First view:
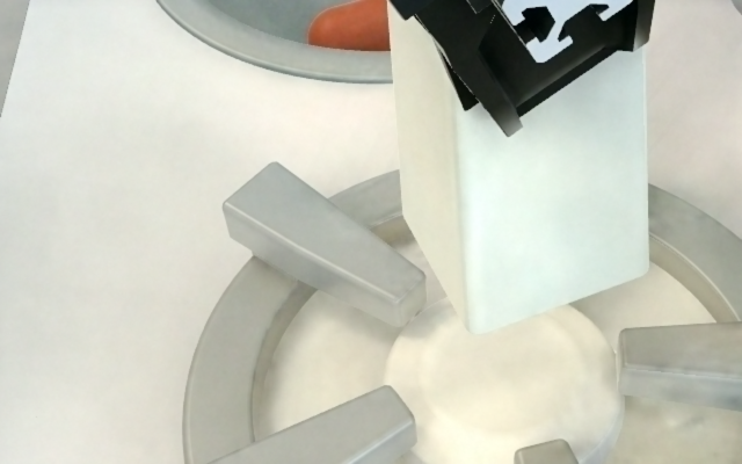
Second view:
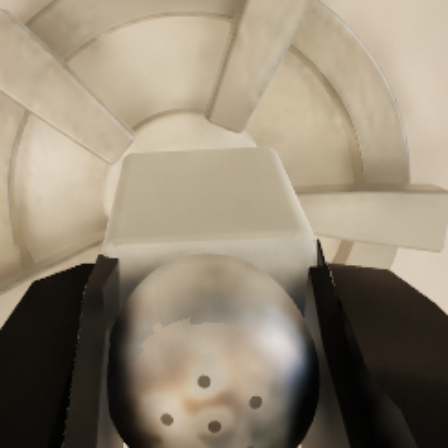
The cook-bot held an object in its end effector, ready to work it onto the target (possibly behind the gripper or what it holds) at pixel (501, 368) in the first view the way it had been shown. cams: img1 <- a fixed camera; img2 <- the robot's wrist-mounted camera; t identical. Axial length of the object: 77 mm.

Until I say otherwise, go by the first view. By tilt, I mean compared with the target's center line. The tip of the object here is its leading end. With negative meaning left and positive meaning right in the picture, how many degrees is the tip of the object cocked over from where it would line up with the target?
3°
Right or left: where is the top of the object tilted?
left
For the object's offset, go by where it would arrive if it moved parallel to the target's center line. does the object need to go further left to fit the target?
yes
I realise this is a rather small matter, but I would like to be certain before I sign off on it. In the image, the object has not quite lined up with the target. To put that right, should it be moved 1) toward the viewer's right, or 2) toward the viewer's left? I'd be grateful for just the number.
2
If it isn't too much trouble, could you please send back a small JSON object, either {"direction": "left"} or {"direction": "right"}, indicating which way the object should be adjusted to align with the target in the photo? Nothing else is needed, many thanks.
{"direction": "left"}
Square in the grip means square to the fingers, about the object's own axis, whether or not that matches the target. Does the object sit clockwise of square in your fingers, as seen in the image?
No
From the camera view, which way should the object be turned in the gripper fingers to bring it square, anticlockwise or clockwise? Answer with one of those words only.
clockwise
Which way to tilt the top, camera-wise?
Toward the camera.
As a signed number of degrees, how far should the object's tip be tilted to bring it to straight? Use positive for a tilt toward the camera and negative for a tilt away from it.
-3°
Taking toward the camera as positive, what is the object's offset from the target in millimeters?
-0.8 mm
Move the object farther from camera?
No
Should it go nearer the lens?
Yes
